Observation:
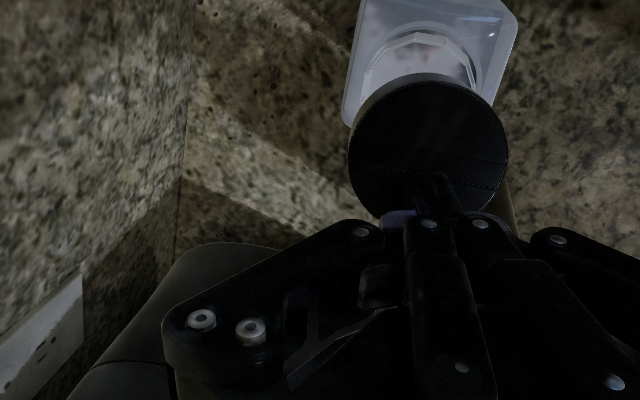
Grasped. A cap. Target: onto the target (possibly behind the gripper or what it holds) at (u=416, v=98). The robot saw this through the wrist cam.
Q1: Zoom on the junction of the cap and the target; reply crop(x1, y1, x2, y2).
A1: crop(290, 0, 590, 300)
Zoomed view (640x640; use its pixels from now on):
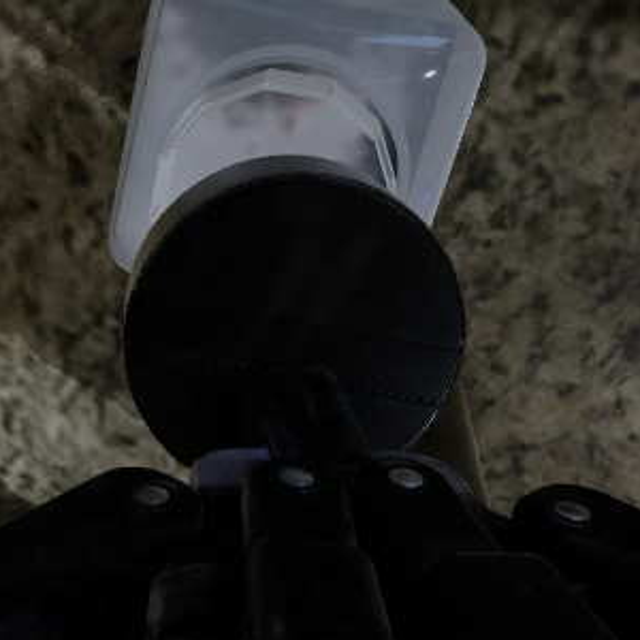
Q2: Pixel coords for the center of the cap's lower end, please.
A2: (277, 310)
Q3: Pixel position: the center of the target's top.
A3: (269, 209)
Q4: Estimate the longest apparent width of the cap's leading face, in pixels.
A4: 314 px
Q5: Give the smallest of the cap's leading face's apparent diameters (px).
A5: 289 px
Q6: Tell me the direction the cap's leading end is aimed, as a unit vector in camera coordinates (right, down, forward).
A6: [0.08, -0.40, 0.91]
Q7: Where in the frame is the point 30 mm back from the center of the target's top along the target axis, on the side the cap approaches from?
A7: (257, 255)
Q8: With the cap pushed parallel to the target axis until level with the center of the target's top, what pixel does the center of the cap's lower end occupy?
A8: (285, 260)
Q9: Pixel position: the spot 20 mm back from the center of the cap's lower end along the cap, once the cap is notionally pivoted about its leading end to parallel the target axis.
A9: (269, 353)
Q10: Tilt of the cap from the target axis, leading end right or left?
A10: Left
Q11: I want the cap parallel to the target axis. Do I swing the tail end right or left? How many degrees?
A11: Left, 9 degrees
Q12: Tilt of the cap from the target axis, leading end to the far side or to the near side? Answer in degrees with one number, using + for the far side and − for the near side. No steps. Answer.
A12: +5
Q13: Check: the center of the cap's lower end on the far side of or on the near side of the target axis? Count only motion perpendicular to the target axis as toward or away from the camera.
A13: Far side
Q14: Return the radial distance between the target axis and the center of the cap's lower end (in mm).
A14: 11.1 mm
